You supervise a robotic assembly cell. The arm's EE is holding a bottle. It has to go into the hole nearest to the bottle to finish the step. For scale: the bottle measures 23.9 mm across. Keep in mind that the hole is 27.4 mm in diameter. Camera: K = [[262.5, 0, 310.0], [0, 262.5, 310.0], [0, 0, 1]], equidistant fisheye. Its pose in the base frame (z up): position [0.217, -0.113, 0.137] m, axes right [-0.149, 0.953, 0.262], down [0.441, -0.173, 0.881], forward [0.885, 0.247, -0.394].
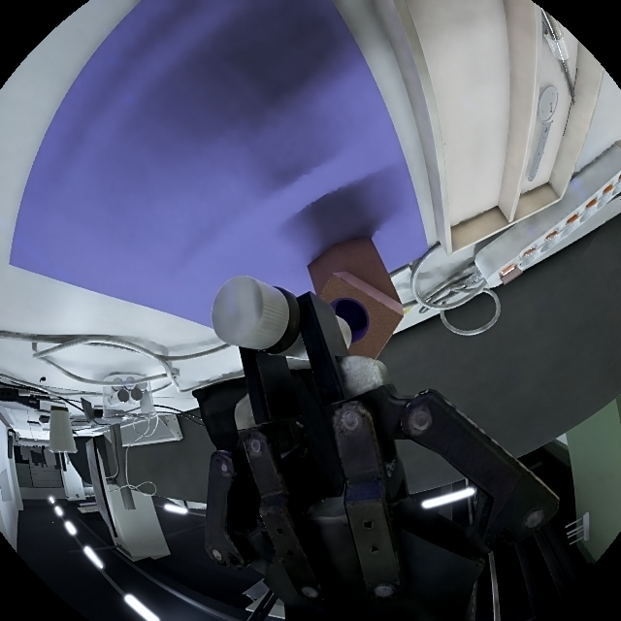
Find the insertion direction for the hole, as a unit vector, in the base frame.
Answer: [0.70, 0.57, -0.43]
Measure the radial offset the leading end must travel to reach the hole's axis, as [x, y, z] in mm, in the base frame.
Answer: [-2.8, 1.8, -2.1]
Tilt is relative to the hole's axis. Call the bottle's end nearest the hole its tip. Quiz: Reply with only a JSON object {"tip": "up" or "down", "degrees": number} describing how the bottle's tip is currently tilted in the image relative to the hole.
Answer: {"tip": "down", "degrees": 20.6}
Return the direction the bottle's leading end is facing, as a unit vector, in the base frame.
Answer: [0.80, 0.60, -0.06]
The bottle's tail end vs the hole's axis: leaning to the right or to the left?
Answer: left
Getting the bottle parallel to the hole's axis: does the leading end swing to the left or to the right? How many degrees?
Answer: 8.4° left
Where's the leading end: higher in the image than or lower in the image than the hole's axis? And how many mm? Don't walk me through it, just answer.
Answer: 3.5 mm lower
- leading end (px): [332, 338]
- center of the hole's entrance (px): [345, 321]
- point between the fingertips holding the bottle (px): [283, 316]
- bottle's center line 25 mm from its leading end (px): [312, 332]
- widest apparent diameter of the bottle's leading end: 43 px
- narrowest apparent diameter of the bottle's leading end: 39 px
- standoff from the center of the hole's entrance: 29.1 mm
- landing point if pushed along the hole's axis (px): [343, 326]
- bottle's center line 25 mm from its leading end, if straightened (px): [318, 352]
